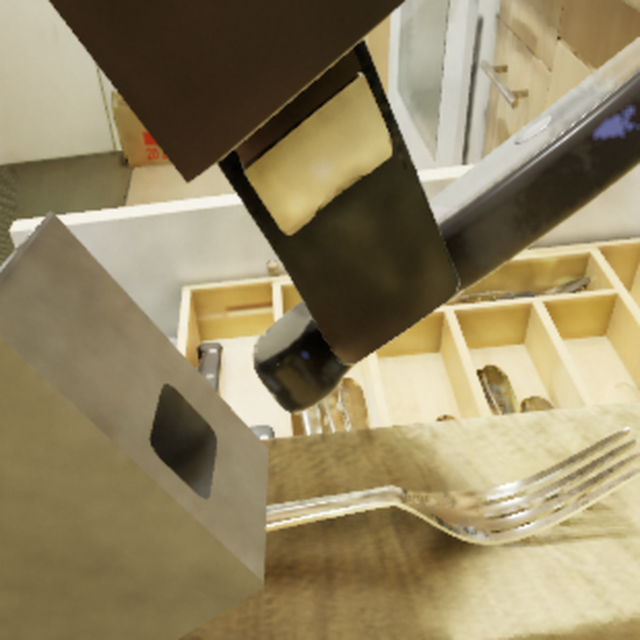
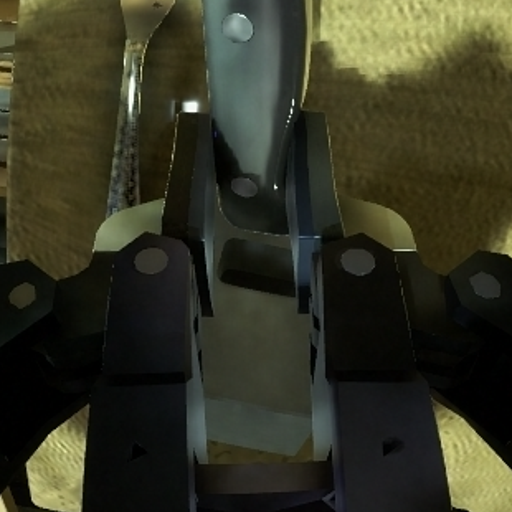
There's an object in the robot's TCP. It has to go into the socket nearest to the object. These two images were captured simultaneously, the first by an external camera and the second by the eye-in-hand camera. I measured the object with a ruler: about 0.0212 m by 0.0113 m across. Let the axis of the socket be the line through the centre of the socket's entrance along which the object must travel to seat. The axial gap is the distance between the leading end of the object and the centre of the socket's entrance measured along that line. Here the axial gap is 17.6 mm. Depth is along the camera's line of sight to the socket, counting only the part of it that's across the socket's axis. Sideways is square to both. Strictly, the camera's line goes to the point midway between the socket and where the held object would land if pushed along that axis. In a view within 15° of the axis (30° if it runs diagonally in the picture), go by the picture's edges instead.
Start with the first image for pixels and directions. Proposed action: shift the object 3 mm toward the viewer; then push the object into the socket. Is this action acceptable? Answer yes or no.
No. Tilt the object's rear end 9° toward the viewer, pivoting on its leading end. Turn it 2° anticlockwise, as seen from its rear end. Then make that move, and push it straight in.
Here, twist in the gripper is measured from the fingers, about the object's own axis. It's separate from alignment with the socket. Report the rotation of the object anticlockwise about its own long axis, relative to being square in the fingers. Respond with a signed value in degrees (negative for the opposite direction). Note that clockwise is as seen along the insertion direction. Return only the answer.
-14
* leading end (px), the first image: [265, 384]
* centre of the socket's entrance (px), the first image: [186, 439]
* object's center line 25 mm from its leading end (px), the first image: [385, 294]
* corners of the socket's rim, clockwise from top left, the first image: [164, 377], [218, 434], [209, 506], [146, 445]
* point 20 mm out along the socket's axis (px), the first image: [268, 374]
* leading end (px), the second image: [266, 221]
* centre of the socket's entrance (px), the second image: [265, 267]
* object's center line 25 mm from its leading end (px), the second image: [264, 143]
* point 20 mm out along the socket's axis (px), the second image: [275, 223]
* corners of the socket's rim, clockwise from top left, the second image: [226, 235], [315, 254], [308, 301], [213, 281]
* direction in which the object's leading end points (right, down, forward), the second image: [-0.01, 0.71, 0.70]
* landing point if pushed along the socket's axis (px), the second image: [258, 260]
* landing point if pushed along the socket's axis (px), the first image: [194, 440]
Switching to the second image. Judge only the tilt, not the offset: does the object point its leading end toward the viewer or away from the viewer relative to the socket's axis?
toward
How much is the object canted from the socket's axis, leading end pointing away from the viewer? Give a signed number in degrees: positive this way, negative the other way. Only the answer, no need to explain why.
-4
